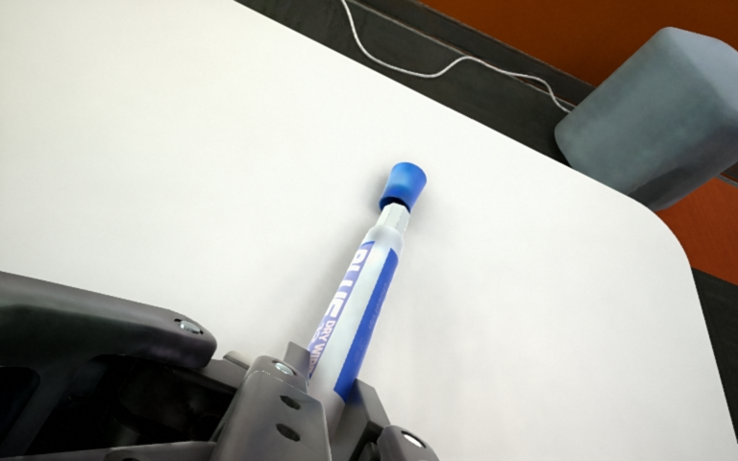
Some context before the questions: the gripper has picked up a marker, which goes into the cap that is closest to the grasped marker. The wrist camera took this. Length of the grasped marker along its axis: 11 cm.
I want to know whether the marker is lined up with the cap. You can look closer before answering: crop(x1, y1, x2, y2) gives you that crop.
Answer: crop(320, 140, 490, 310)
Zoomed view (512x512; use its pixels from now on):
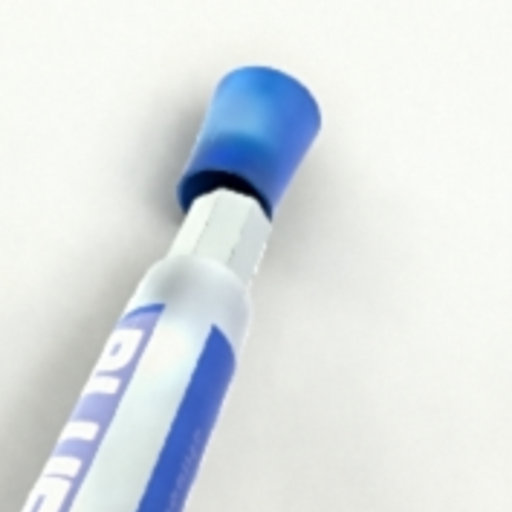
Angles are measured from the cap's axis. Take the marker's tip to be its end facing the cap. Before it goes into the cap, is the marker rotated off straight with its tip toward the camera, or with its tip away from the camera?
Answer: It's rotated with its tip away from the camera.
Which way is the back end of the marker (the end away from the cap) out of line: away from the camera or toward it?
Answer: Toward it
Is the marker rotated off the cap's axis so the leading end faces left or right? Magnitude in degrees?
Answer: 0.3° left
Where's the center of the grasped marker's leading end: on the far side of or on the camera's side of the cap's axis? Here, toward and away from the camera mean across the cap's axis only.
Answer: camera's side
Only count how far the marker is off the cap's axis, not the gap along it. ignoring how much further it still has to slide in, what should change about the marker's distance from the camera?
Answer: make it farther
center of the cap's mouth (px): [223, 203]
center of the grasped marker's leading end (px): [229, 225]
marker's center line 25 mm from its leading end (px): [184, 328]
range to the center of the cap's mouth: 20.8 cm
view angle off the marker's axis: 37.1°
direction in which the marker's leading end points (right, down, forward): [0.29, -0.58, 0.76]
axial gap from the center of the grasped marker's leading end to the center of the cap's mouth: 9.2 mm
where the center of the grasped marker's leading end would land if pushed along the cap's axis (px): [248, 184]
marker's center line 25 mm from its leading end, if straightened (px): [173, 349]
